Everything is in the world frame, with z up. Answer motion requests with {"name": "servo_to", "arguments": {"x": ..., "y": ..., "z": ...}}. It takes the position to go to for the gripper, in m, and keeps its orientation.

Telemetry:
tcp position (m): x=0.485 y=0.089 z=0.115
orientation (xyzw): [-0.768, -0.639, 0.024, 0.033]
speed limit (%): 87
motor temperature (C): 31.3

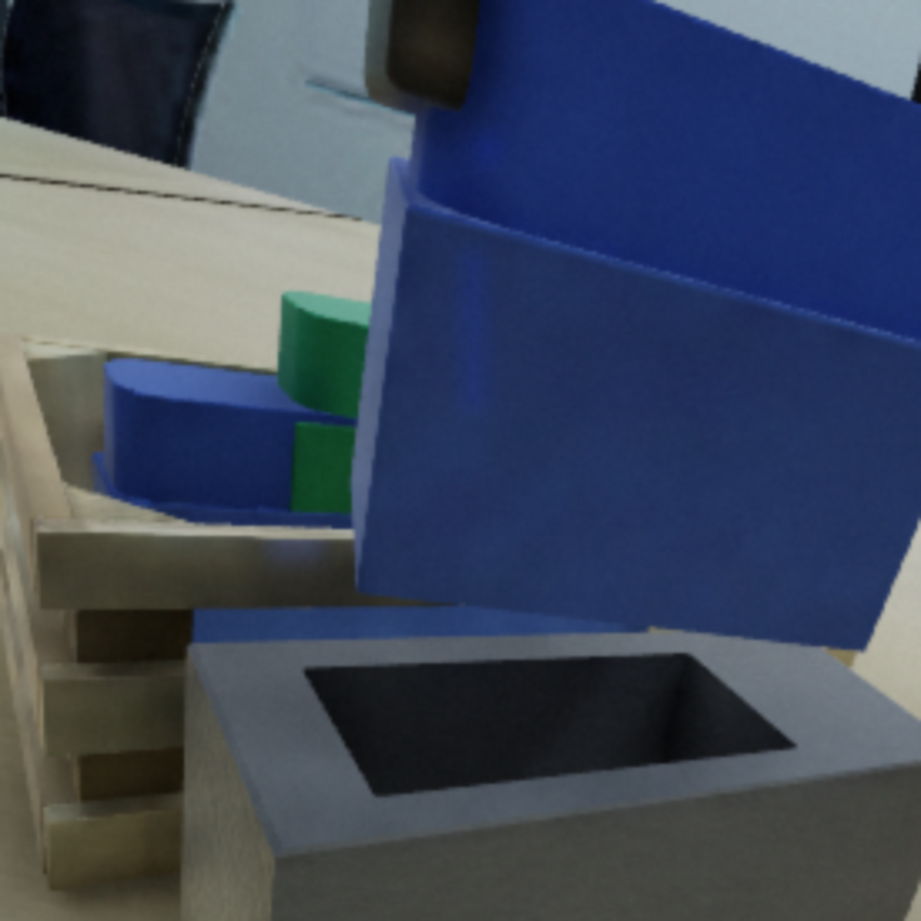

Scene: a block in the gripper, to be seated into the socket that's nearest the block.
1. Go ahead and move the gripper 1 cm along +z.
{"name": "servo_to", "arguments": {"x": 0.485, "y": 0.089, "z": 0.125}}
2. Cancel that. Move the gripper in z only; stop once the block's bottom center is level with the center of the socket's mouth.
{"name": "servo_to", "arguments": {"x": 0.485, "y": 0.089, "z": 0.091}}
